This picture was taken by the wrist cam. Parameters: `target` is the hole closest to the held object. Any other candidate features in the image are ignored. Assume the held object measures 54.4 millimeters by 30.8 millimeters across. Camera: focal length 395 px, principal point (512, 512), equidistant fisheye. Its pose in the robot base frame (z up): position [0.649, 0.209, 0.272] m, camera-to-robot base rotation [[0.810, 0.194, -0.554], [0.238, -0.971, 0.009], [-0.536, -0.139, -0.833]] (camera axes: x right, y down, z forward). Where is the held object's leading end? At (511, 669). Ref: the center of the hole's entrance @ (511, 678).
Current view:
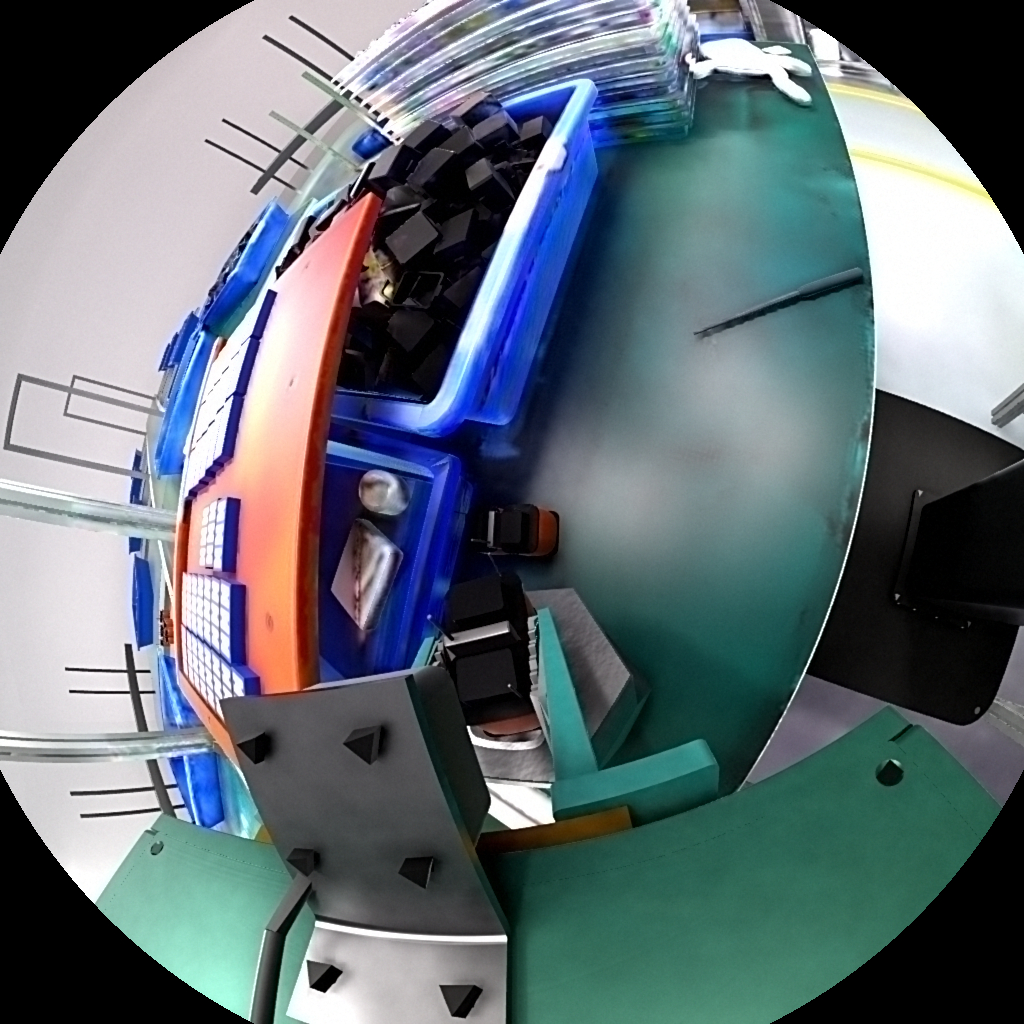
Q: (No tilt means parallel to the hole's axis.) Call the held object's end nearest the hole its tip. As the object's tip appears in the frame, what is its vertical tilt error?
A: Tip tilted up

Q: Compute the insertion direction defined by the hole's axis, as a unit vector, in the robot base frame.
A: [0.00, -0.56, -0.83]

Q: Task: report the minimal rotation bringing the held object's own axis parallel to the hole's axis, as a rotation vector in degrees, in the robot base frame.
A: [-1, -4, 2]

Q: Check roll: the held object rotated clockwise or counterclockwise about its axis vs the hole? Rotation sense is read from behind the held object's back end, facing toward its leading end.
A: counterclockwise

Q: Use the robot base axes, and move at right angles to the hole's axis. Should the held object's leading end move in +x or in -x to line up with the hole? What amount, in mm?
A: 3.7 mm -x

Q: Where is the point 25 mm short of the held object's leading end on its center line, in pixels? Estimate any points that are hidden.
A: (492, 648)

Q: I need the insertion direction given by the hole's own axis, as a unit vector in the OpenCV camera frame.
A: [0.31, 0.66, 0.69]

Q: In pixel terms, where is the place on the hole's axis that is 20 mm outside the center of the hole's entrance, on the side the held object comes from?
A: (494, 661)

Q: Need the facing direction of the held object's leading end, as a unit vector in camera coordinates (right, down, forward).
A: [0.26, 0.63, 0.73]

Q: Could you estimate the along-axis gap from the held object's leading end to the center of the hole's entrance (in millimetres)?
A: 11.5

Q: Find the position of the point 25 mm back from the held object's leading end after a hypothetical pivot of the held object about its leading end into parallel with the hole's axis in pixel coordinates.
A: (488, 645)

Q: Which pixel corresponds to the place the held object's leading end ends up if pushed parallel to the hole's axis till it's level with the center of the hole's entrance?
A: (520, 678)
